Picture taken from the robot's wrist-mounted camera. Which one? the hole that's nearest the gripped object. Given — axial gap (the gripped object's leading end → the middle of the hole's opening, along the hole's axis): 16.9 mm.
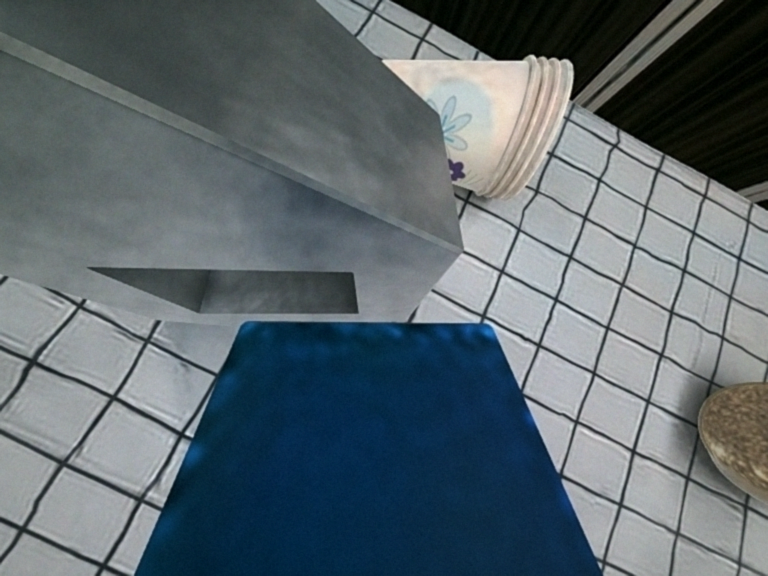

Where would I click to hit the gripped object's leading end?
[371, 355]
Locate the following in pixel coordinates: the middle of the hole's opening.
[262, 297]
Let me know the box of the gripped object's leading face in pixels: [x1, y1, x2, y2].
[242, 317, 494, 382]
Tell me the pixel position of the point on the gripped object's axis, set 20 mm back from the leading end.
[374, 444]
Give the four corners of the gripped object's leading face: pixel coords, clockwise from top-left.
[242, 317], [494, 318], [447, 378], [281, 382]
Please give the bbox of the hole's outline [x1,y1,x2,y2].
[83, 266, 359, 313]
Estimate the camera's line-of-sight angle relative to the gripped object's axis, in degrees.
63.8
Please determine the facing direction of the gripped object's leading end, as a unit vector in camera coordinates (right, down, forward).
[-0.06, -0.73, 0.68]
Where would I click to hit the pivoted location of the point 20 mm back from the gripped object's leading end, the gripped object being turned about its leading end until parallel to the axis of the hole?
[372, 442]
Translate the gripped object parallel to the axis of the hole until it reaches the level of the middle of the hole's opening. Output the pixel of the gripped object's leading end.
[371, 296]
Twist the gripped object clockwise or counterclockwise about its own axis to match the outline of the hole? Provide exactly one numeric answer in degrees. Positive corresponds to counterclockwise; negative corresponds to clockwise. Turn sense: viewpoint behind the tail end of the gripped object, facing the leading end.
0.5
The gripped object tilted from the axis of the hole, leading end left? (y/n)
no
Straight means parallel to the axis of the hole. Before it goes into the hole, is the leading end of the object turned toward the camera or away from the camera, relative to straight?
away
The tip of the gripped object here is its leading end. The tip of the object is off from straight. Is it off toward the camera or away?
away
